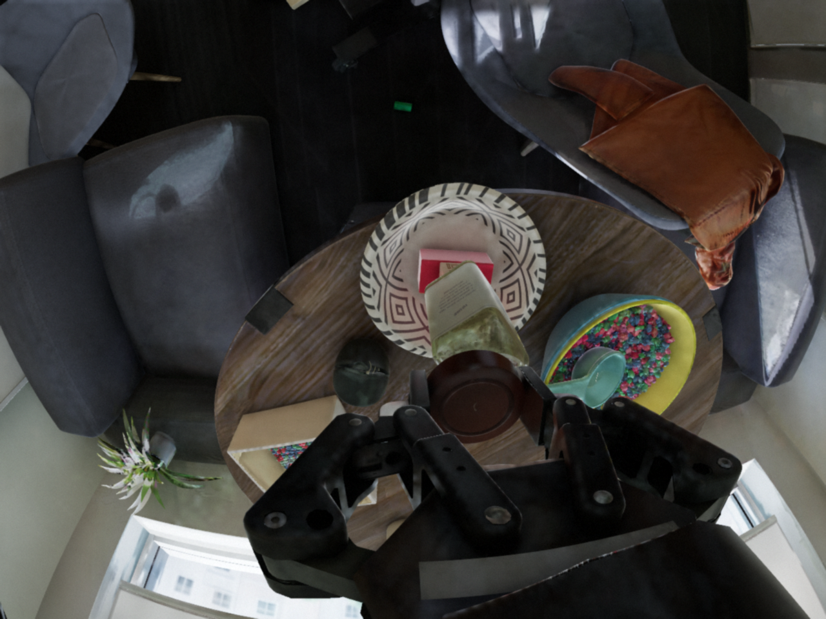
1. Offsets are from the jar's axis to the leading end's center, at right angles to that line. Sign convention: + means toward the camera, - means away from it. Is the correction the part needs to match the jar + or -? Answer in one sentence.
The correction is -.

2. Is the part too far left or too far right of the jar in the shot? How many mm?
Left, 9.4 mm

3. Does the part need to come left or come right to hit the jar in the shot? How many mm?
Right, 9.4 mm

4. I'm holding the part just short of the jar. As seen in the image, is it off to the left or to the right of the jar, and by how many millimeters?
To the left, 9.4 mm
